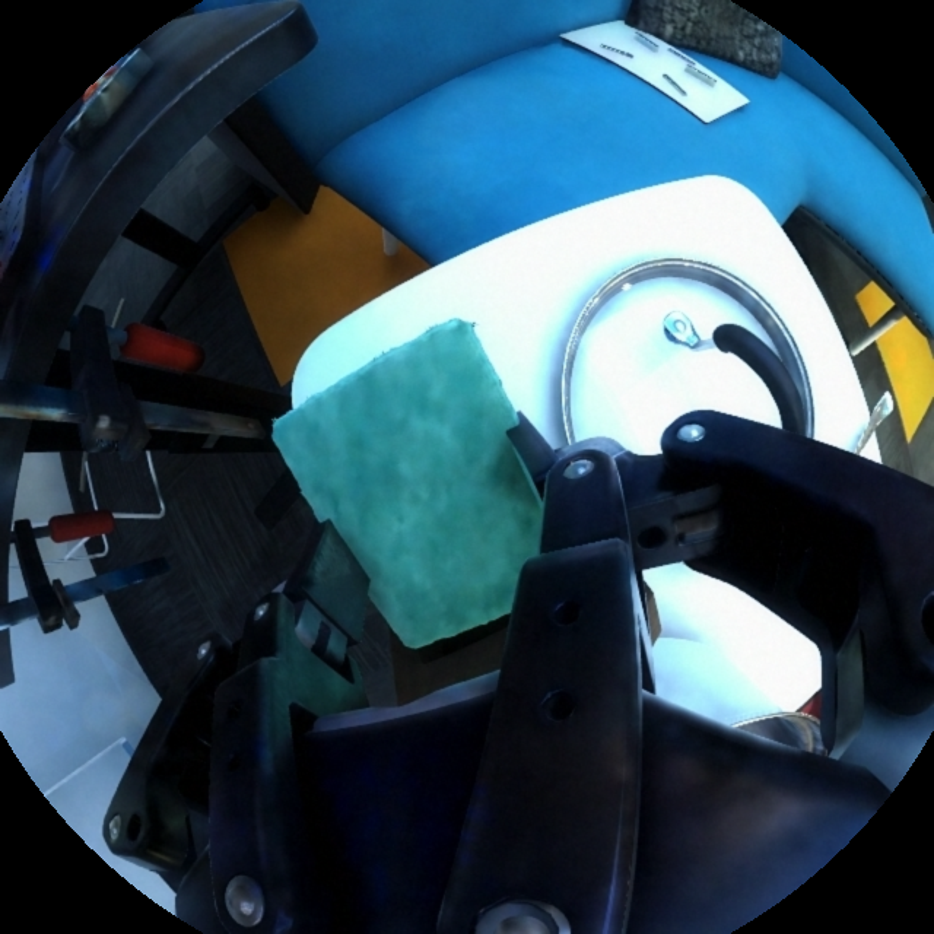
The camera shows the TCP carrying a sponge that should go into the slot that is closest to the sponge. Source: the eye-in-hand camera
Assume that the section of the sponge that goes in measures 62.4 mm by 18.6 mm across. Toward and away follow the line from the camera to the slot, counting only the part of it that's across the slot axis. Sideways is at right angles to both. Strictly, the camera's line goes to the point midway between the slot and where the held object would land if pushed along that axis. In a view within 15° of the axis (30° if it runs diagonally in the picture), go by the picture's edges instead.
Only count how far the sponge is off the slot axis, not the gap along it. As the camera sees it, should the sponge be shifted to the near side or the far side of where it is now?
the far side

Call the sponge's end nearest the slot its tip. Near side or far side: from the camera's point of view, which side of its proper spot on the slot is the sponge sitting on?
Near side

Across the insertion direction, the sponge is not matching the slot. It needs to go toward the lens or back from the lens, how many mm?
Back from the lens, 4 mm.

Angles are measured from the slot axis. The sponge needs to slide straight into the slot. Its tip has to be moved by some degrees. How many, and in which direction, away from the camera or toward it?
17 degrees, away from the camera.

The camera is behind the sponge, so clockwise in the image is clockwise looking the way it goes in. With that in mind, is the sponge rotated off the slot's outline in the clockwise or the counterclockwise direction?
It's rotated off in the clockwise direction.

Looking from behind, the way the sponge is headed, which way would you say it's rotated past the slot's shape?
Clockwise.
